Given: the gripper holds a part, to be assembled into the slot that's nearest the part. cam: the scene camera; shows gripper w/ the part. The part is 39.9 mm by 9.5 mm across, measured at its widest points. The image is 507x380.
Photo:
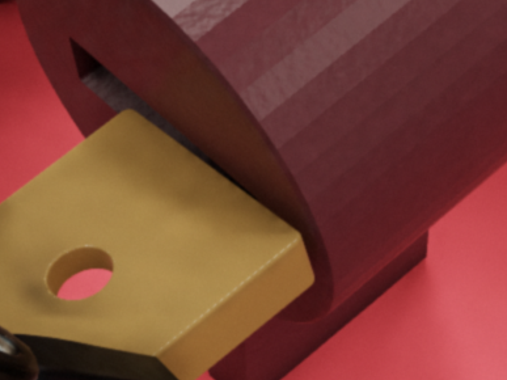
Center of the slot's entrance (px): (165, 137)
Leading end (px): (221, 190)
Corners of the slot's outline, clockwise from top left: (68, 35), (258, 200), (265, 242), (79, 80)
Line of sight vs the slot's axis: 72.4°
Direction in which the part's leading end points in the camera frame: [0.74, -0.59, 0.33]
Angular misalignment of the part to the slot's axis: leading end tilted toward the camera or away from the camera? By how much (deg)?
Toward, 0.2°
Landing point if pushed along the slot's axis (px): (230, 183)
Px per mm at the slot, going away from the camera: 2.1
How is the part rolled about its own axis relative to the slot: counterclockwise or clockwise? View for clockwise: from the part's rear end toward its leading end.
Counterclockwise
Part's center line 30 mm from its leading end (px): (58, 319)
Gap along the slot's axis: 2 mm
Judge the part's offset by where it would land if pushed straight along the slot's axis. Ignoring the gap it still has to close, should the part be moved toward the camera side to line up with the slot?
No
